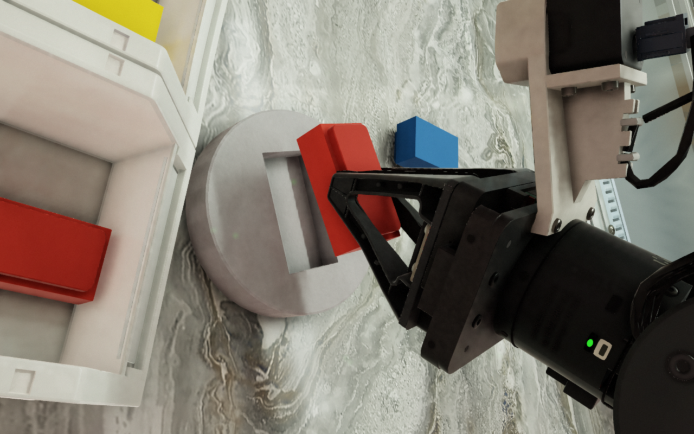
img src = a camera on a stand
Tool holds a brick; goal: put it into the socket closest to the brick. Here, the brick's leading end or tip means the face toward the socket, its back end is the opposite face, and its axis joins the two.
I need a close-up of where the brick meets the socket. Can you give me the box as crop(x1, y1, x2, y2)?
crop(200, 70, 470, 340)
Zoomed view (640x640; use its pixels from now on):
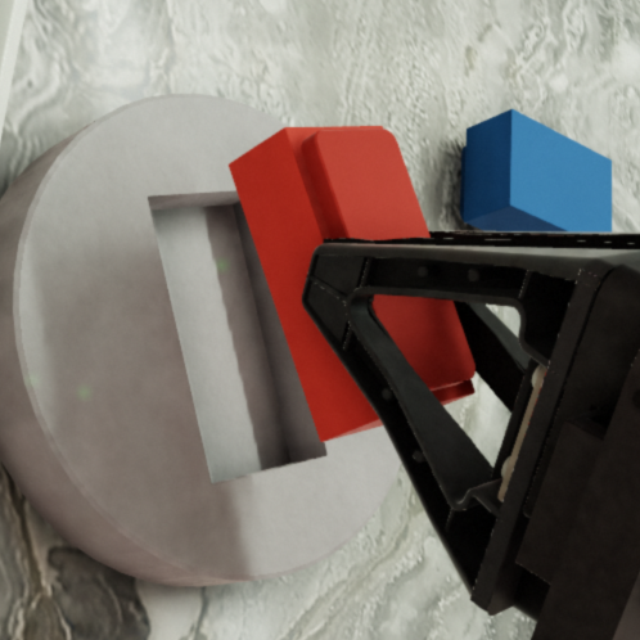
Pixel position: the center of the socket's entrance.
[240, 330]
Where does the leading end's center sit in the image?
[323, 293]
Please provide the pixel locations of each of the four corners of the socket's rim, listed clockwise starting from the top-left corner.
[147, 196], [266, 188], [327, 455], [212, 484]
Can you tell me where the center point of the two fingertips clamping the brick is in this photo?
[367, 265]
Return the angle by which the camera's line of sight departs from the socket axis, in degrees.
39 degrees
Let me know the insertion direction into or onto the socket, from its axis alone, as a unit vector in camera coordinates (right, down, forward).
[-0.66, 0.19, 0.73]
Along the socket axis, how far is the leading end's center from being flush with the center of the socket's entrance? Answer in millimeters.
31 mm
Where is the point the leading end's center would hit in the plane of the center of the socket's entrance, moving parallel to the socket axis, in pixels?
[241, 322]
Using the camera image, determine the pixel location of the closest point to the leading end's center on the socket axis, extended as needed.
[322, 302]
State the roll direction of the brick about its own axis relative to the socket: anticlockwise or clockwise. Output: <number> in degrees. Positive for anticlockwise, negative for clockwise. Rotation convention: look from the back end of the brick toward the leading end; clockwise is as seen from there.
1
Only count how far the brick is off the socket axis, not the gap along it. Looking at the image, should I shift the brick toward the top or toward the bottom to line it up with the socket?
Shift it toward the bottom of the image.
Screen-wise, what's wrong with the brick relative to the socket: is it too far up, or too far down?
It's too far up on the screen.
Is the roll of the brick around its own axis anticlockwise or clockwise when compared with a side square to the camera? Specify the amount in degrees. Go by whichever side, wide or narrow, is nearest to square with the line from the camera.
Clockwise, 12 degrees
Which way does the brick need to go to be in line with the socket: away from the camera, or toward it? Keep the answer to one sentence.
It needs to go toward the camera.
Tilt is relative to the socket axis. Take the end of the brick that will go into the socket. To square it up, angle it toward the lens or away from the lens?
Away from the lens
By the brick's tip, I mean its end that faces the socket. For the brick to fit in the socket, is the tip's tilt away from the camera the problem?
No
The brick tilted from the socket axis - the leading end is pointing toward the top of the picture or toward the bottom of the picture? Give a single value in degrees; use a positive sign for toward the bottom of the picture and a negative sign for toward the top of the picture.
6
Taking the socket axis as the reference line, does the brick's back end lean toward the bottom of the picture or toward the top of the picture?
Up
